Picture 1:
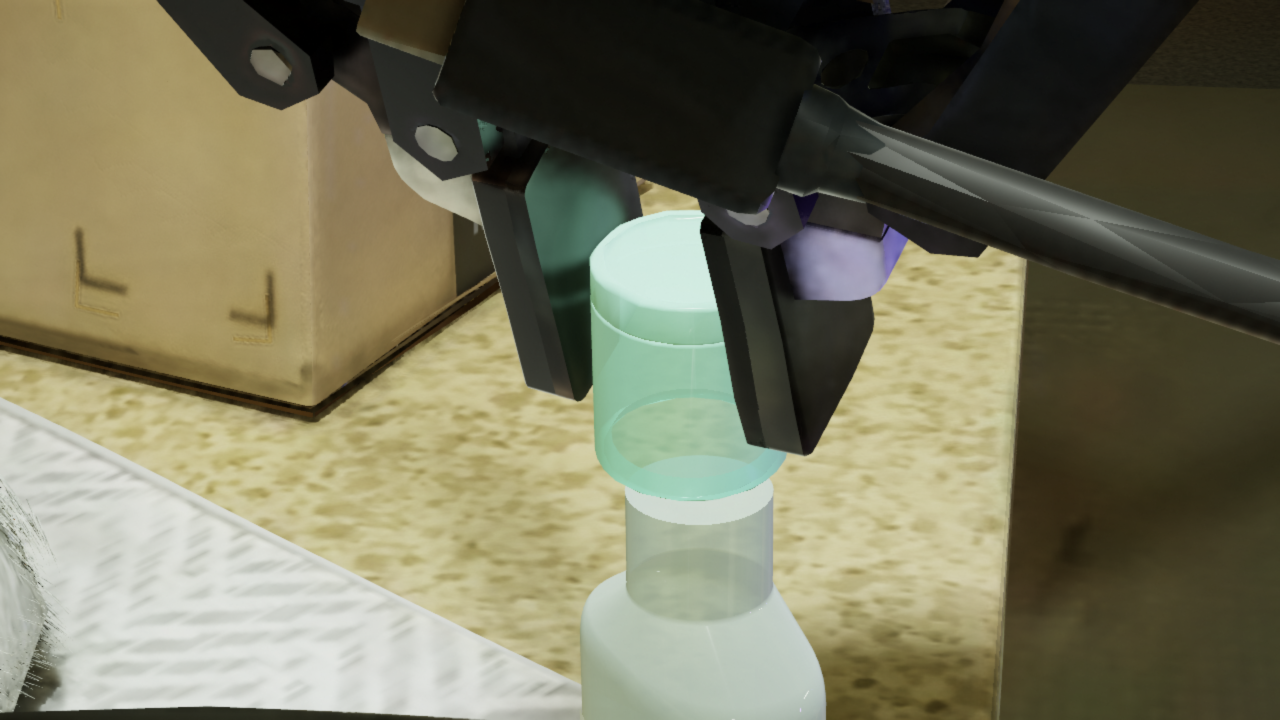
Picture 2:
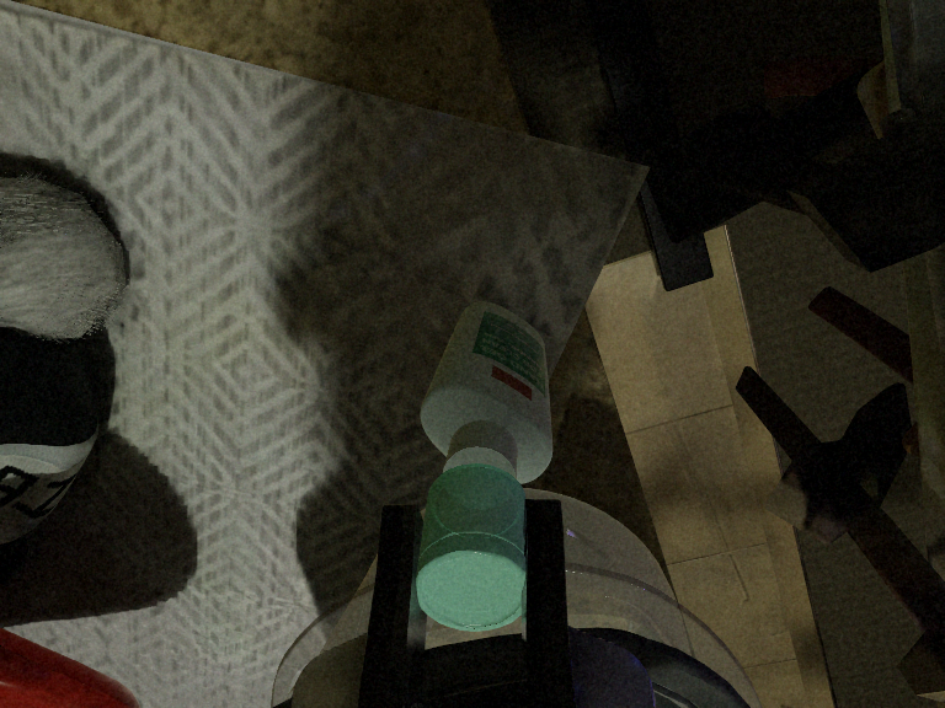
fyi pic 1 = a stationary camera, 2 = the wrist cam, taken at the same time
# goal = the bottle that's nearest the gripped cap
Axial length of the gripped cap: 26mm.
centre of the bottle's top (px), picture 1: (699, 489)
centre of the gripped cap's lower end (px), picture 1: (691, 447)
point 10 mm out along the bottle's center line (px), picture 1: (698, 413)
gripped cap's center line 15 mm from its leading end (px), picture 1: (690, 337)
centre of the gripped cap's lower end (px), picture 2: (476, 501)
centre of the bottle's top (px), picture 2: (479, 478)
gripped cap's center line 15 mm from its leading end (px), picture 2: (474, 551)
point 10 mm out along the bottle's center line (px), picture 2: (475, 504)
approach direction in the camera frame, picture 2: [0.10, -0.36, 0.93]
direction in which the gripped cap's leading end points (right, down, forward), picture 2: [0.03, -0.46, 0.89]
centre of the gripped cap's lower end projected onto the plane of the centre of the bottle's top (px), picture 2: (479, 485)
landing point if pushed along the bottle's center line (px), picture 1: (691, 495)
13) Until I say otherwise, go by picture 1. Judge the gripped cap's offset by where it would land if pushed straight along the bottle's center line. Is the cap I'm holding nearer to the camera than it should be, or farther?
It's nearer than it should be.
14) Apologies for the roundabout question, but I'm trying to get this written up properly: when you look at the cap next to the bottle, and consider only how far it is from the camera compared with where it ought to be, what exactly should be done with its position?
Move it farther from the camera
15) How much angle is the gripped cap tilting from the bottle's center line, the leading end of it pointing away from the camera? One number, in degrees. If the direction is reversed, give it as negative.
7
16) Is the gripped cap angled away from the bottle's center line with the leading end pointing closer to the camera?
no
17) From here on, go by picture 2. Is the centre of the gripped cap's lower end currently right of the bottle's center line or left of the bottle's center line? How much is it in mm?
0.2 mm right
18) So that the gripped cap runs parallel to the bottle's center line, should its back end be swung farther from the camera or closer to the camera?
closer
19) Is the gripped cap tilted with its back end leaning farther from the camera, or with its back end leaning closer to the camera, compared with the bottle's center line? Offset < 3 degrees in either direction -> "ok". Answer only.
farther
